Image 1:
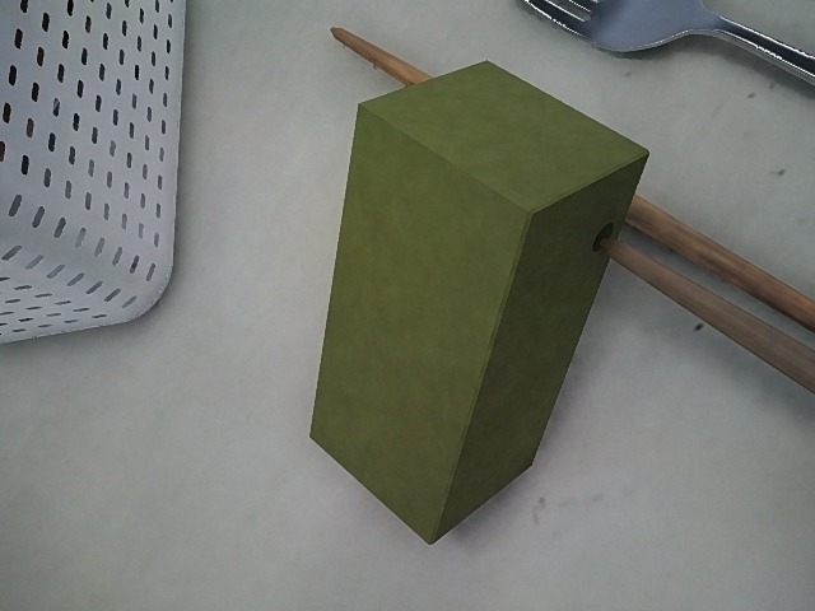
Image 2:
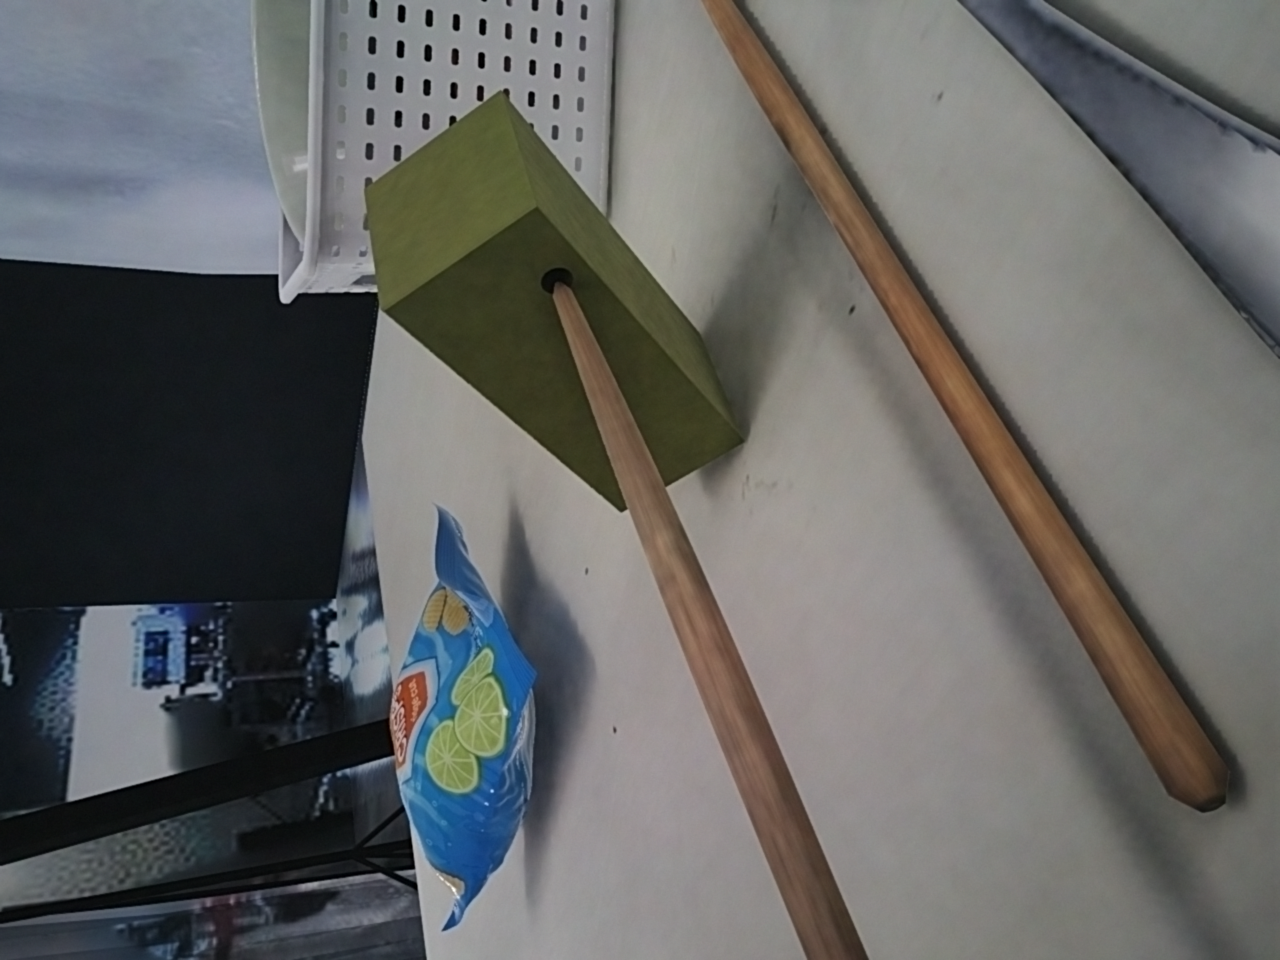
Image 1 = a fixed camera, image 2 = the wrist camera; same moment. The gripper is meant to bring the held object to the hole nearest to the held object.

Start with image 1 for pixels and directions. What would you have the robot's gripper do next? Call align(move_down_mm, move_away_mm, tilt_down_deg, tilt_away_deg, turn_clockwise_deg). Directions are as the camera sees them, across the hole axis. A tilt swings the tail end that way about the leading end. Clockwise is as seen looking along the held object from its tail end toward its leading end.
align(-0.7, -0.2, 0, -4, 0)
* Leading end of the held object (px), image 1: (601, 241)
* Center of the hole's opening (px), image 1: (602, 237)
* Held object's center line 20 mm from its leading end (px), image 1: (697, 299)
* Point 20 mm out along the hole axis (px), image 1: (696, 295)
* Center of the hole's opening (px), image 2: (557, 281)
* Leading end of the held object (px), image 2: (558, 284)
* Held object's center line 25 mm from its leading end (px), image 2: (595, 374)
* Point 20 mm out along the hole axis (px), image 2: (579, 353)
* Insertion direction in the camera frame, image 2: [-0.24, -0.75, 0.62]
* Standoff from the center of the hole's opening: 0.2 mm
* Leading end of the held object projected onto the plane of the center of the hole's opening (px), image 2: (558, 283)
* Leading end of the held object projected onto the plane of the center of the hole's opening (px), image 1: (601, 240)
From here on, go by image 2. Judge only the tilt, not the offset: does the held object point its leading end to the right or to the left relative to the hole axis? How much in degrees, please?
4° left
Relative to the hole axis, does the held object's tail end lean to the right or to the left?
Right
